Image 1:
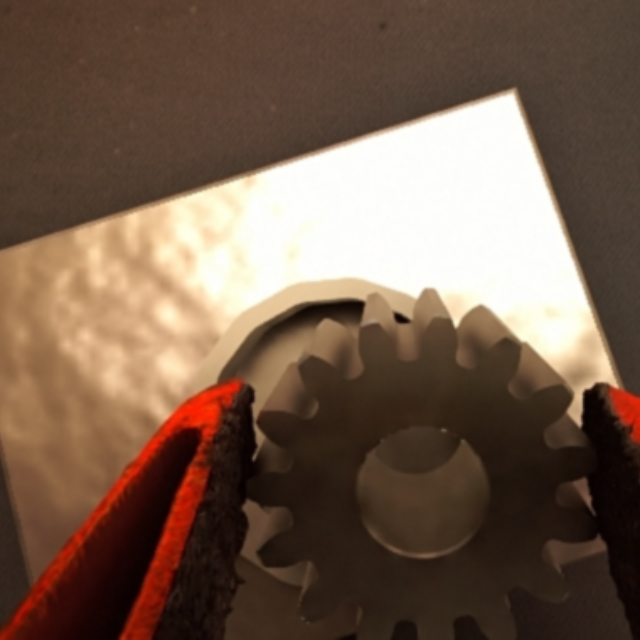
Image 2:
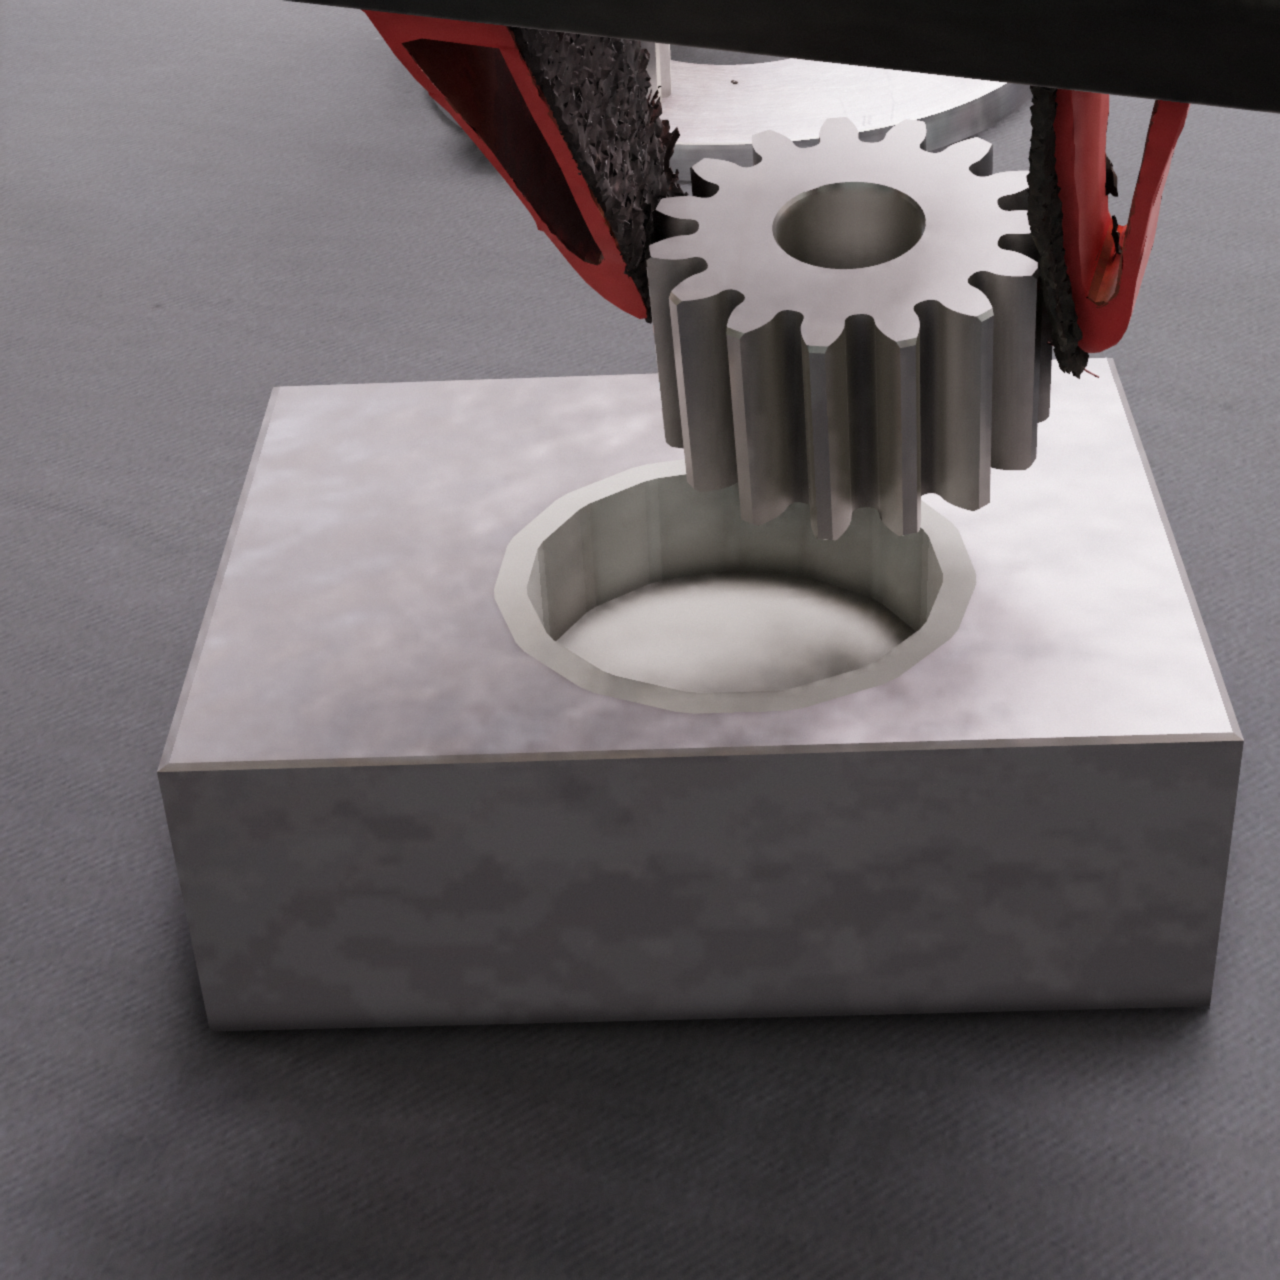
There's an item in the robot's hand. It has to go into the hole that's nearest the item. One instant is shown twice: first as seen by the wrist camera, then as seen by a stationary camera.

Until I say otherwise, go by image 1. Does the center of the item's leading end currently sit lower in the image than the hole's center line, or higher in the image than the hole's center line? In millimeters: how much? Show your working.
Leading end at (414, 424), hole at (337, 430)
Gap along the axis ≈ 20.5 mm
Pushed straight in, it lands at (411, 408)
Its miss has a component of 21.4 px up in the image
Scale that way ≈ 5.62 px/mm
Offset = 21.4 / 5.62 = 3.8 mm
So: higher, 3.8 mm
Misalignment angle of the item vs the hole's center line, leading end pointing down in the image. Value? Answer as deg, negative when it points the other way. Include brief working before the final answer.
Leading end at (414, 424)
20 mm back along its center line: (420, 474)
If it were straight, that would be at (418, 446)
The difference has a component of 29.1 px down in the image
At about 8.27 px/mm, that's 29.1 / 8.27 = 3.5 mm
Its rear end leans asin(3.5 / 20) = 10° that way, so its leading end points up in the image
So: -10
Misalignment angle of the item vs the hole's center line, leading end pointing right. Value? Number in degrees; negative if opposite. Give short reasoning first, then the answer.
Leading end at (414, 424)
20 mm back along its center line: (420, 474)
If it were straight, that would be at (418, 446)
The difference has a component of 1.4 px right
At about 8.01 px/mm, that's 1.4 / 8.01 = 0.2 mm
Its rear end leans asin(0.2 / 20) = 1° that way, so its leading end points left
So: -1
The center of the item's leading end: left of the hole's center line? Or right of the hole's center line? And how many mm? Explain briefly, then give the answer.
Leading end at (414, 424), hole at (337, 430)
Gap along the axis ≈ 20.5 mm
Pushed straight in, it lands at (411, 408)
Its miss has a component of 73.2 px right
Scale that way ≈ 5.48 px/mm
Offset = 73.2 / 5.48 = 13.4 mm
So: right, 13.4 mm
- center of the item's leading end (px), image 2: (855, 415)
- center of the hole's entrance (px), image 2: (733, 572)
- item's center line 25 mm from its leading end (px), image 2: (848, 226)
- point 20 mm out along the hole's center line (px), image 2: (729, 421)
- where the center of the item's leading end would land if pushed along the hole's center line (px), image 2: (853, 570)
